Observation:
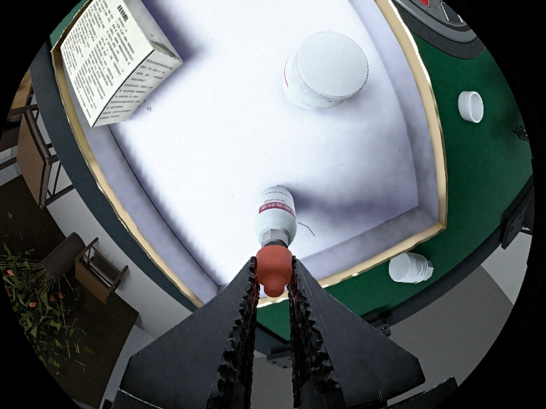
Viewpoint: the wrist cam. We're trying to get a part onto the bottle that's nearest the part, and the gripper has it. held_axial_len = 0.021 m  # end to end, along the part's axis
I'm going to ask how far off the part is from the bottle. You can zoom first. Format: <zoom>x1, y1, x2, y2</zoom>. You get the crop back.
<zoom>230, 210, 330, 310</zoom>
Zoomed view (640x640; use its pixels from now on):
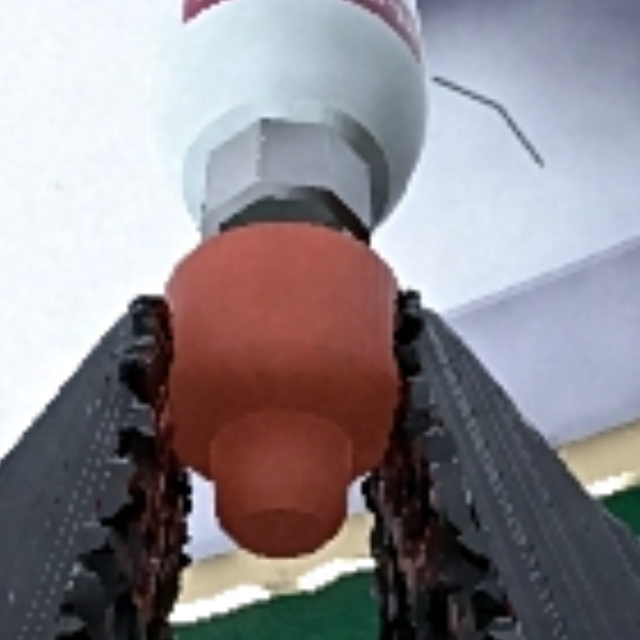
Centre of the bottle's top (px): [284, 253]
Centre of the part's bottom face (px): [282, 307]
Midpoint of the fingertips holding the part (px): [279, 356]
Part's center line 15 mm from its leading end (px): [281, 462]
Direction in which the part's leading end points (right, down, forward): [0.01, -0.52, 0.85]
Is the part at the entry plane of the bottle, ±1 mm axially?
No
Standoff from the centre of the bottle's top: 4.3 mm
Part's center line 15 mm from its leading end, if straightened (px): [281, 449]
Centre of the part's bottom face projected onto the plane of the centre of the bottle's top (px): [282, 272]
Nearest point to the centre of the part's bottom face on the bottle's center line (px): [284, 288]
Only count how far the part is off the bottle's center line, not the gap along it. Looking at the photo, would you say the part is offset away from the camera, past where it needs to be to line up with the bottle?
Yes
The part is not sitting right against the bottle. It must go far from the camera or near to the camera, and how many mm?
Near to the camera, by 2.0 mm.
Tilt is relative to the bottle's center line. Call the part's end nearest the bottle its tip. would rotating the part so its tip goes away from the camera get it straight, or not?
yes
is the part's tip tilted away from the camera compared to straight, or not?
no
